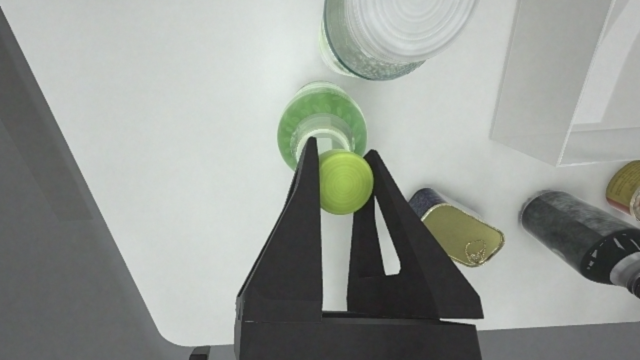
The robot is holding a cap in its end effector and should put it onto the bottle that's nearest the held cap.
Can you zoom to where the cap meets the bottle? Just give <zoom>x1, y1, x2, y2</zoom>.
<zoom>290, 90, 400, 200</zoom>
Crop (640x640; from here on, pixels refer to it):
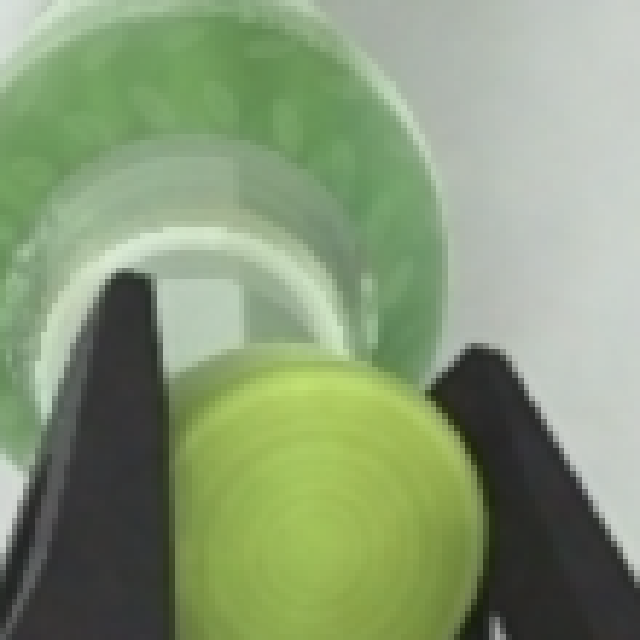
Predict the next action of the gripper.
Swing the cap's tail end 13.0° left and 10.3° away from the camera, pivoting on its leading end. Shift the cap 5 mm left and 6 mm towards the camera. Then push it straight on.
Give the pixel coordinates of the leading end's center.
(272, 521)
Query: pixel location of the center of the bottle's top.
(194, 418)
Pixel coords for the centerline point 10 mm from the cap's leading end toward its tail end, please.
(307, 547)
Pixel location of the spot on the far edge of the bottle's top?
(214, 548)
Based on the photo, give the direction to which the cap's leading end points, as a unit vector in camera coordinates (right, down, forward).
[-0.21, -0.21, 0.95]
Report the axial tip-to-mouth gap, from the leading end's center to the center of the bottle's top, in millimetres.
10 mm
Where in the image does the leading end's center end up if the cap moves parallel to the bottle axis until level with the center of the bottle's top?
(263, 475)
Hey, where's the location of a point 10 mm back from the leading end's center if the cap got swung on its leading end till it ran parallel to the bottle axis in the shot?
(282, 573)
